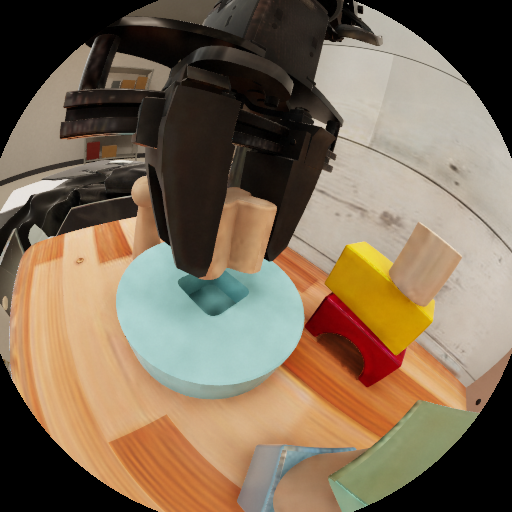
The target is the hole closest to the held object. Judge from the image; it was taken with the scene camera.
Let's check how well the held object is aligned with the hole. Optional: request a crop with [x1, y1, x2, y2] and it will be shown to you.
[130, 140, 340, 350]
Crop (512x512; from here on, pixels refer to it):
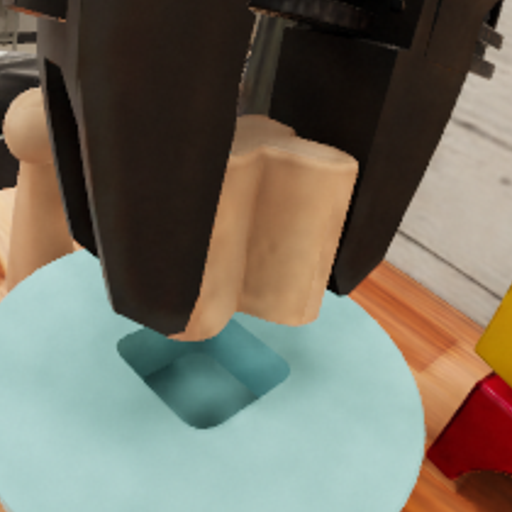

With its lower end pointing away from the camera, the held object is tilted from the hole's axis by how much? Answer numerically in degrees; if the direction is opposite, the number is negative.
-4

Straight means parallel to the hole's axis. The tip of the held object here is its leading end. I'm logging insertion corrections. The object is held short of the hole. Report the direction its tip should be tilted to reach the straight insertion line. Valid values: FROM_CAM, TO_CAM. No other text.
FROM_CAM

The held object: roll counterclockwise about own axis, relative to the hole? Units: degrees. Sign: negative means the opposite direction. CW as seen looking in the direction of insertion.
-23

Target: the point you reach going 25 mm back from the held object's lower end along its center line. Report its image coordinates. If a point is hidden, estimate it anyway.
[243, 131]

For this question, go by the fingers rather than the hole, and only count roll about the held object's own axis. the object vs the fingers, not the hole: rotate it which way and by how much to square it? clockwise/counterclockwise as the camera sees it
counterclockwise, 10°

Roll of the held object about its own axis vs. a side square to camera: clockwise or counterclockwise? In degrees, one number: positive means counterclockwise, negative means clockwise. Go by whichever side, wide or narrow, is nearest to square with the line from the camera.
24

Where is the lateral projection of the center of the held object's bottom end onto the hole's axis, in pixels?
[219, 274]

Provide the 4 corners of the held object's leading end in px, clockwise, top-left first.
[126, 251], [258, 242], [328, 321], [163, 346]

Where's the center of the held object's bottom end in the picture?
[219, 284]

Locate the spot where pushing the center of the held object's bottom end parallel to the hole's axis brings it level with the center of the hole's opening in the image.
[204, 368]

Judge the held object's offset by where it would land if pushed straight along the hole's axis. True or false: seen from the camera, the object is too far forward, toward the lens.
True

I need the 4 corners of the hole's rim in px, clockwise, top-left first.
[108, 343], [208, 298], [299, 370], [200, 438]

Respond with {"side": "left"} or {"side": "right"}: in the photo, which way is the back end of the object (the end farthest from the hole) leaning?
{"side": "left"}

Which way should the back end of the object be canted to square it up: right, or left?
It should be canted right.

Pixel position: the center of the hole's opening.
[204, 358]

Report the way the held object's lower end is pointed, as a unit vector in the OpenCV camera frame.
[-0.21, 0.85, 0.49]

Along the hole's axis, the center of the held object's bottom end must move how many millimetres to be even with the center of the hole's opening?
19.8 mm

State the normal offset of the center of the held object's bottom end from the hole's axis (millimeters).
2.8 mm
